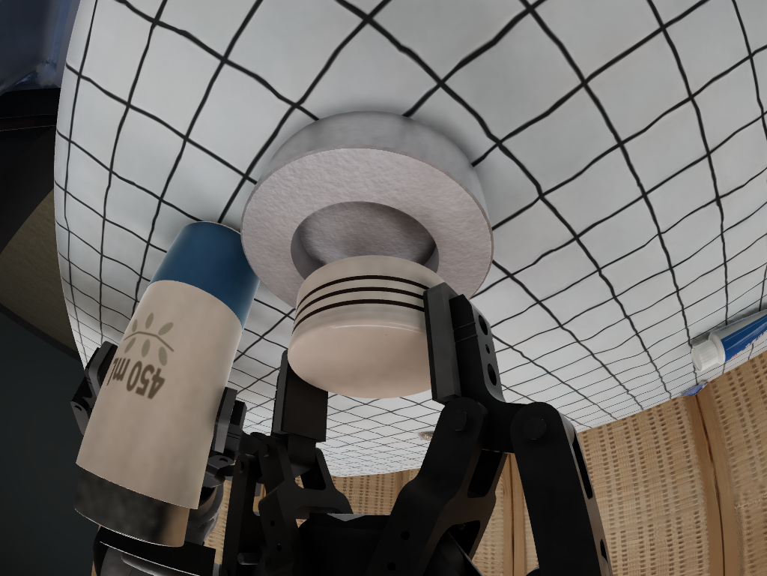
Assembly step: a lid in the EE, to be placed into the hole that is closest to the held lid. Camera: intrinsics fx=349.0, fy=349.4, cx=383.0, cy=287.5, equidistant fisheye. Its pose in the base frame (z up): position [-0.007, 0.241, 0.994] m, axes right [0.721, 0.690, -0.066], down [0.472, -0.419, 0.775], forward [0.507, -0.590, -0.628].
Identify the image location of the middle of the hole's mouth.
(363, 261)

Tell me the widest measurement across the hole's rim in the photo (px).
149

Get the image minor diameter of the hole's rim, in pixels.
103

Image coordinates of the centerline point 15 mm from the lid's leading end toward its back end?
(374, 341)

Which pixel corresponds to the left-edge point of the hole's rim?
(290, 253)

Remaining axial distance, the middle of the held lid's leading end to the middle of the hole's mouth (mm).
25 mm

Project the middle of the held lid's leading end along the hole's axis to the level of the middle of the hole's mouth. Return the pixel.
(379, 263)

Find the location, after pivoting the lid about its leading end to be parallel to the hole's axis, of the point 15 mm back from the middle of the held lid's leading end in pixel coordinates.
(371, 341)

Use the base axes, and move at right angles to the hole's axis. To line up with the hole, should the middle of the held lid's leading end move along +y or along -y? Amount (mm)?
4 mm -y

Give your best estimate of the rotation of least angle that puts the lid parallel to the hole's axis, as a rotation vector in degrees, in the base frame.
[2, -3, 0]

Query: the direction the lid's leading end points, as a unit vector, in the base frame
[-0.05, -0.04, -1.00]

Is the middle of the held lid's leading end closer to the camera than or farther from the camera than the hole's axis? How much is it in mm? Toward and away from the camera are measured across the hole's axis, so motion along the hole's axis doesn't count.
0 mm

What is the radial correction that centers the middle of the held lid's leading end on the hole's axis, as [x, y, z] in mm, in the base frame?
[-5.8, -4.3, 0.0]

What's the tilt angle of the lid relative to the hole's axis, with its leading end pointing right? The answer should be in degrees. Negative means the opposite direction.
-3.6

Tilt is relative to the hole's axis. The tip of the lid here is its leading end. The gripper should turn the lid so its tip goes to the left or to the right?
So the tip goes to the right.

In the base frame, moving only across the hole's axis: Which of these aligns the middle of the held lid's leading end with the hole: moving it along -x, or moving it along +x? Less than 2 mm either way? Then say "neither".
-x

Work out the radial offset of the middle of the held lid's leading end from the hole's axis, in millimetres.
7
